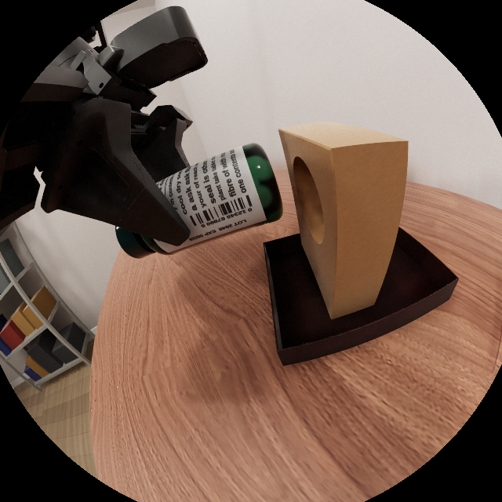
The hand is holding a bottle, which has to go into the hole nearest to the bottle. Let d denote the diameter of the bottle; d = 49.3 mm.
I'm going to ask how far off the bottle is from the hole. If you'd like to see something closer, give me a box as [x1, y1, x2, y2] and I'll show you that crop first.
[90, 10, 370, 290]
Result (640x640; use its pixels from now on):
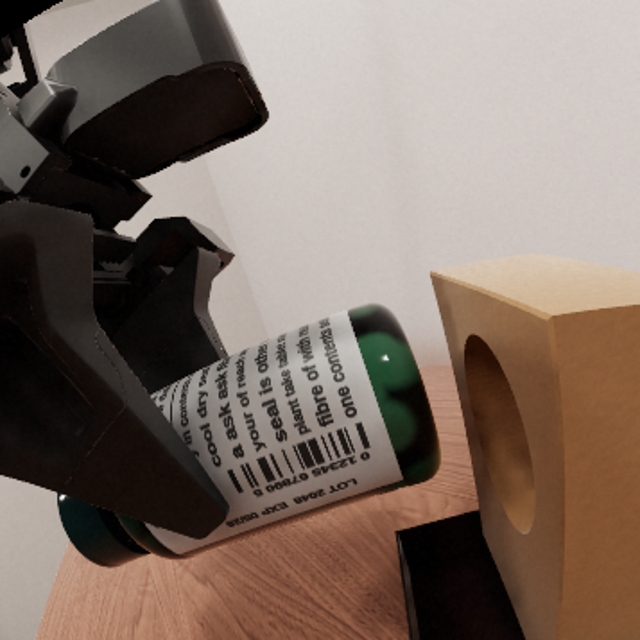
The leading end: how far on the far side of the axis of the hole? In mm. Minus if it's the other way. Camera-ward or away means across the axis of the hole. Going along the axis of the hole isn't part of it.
9.7
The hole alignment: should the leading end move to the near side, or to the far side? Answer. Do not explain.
near side
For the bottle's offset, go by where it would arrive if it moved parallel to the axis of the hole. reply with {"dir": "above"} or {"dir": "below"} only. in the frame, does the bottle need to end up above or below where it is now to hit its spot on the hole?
{"dir": "below"}
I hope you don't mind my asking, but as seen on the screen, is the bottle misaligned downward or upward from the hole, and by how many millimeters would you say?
Upward, 16.9 mm
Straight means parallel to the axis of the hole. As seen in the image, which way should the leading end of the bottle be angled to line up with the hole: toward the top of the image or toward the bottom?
bottom
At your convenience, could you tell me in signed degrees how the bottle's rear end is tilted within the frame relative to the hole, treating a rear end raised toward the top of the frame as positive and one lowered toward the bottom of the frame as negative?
-1.7°
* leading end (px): (417, 385)
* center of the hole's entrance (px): (496, 434)
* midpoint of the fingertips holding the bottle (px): (240, 483)
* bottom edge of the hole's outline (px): (518, 530)
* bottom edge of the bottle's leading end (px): (443, 467)
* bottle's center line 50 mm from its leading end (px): (243, 446)
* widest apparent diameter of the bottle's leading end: 172 px
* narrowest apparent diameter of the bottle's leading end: 14 px
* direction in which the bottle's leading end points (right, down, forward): [0.95, -0.28, -0.15]
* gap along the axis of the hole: 14.7 mm
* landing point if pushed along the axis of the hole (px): (471, 372)
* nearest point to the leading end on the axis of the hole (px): (439, 449)
